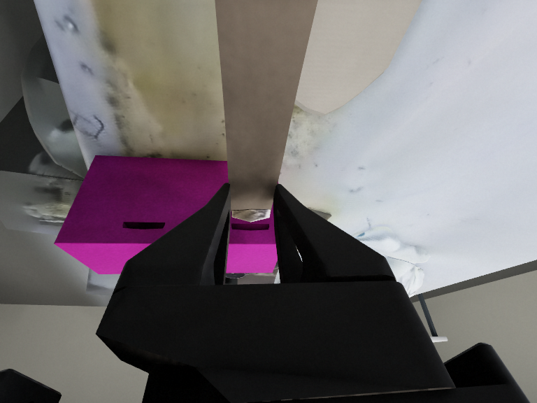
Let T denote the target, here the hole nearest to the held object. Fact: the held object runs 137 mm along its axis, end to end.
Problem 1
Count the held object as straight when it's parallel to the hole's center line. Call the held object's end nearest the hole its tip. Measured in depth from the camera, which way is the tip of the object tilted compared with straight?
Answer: Away from the camera

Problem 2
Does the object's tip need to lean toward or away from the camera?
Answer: It needs to lean toward the camera.

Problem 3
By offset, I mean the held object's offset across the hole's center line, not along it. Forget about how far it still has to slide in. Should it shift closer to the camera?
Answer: No

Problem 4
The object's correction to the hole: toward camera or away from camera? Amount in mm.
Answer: Away from camera, 2.7 mm.

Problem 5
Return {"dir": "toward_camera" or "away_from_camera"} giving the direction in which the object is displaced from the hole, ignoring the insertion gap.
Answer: {"dir": "toward_camera"}
